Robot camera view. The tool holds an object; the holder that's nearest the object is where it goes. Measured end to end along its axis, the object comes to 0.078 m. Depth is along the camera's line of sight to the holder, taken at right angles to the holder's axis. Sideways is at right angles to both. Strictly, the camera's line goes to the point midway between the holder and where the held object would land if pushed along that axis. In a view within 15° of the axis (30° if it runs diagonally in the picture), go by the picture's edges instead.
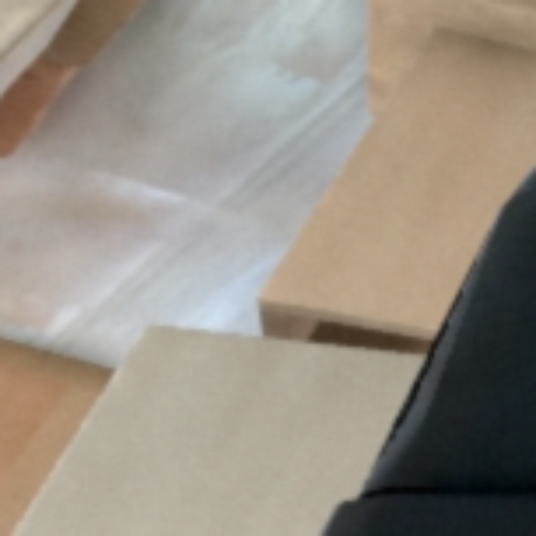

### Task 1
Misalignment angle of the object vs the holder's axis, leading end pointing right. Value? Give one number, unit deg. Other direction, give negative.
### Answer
-4
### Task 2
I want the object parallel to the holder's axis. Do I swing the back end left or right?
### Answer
Left
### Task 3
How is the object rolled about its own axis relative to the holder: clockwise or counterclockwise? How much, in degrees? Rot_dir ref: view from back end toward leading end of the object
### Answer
1 degree clockwise
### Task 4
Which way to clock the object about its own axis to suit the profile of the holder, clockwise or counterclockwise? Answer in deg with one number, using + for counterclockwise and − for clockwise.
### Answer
1
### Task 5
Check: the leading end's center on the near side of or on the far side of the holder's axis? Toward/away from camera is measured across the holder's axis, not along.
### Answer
Far side
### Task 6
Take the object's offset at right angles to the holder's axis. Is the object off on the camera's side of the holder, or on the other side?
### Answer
the other side
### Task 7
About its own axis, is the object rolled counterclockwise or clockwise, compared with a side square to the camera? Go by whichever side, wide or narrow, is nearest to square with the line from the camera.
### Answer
Counterclockwise
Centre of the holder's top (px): (366, 353)
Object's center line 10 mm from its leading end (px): (278, 458)
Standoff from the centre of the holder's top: 4.5 mm
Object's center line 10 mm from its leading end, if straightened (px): (274, 458)
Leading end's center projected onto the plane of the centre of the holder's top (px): (329, 361)
